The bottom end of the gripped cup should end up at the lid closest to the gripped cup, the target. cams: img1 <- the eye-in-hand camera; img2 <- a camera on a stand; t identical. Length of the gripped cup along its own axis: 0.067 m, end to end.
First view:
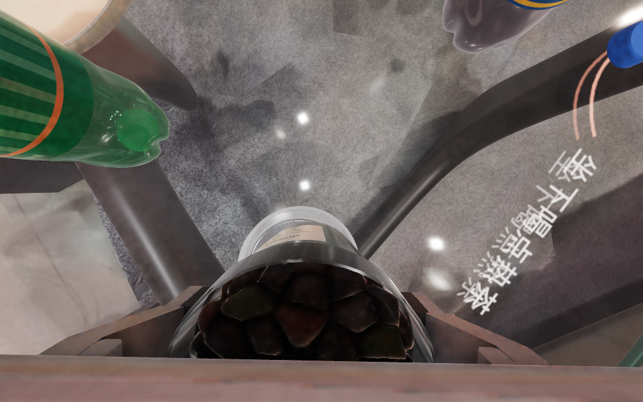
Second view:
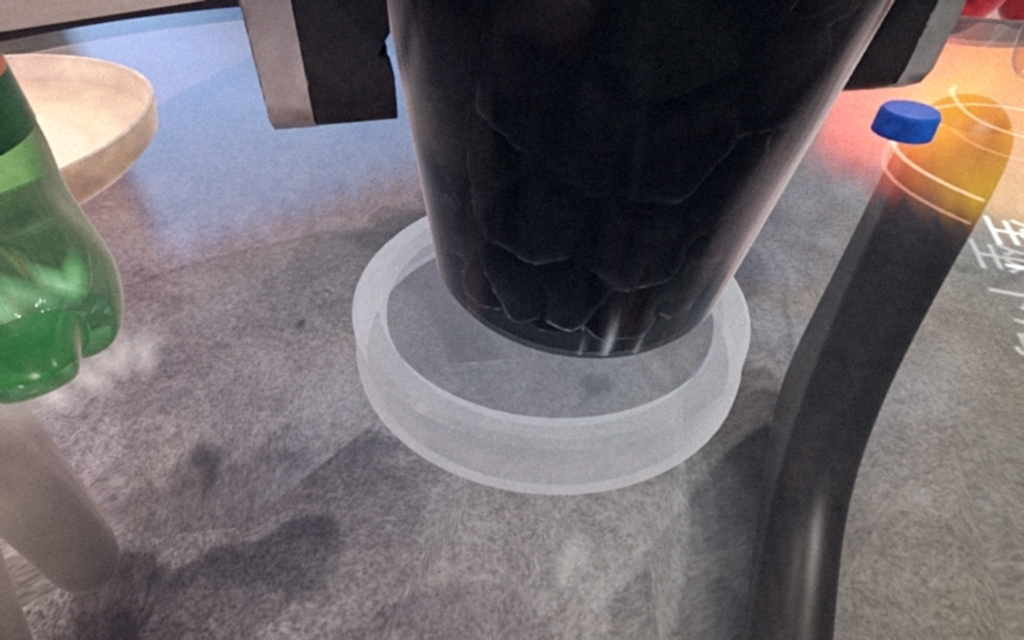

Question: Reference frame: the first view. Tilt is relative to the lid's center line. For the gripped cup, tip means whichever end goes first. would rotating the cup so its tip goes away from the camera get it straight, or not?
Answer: yes
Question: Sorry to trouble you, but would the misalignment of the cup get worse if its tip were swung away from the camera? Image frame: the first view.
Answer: No
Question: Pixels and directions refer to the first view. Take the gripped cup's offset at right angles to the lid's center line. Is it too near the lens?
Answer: Yes
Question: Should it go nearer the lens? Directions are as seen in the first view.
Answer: No
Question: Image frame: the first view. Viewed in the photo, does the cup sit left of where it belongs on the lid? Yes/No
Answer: No
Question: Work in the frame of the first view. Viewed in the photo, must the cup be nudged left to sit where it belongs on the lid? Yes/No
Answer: Yes
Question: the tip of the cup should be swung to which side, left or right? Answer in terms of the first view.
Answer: right
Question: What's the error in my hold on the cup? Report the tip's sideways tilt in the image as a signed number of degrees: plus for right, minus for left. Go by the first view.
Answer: -1.7°
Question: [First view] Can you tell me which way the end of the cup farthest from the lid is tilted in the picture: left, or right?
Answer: Right
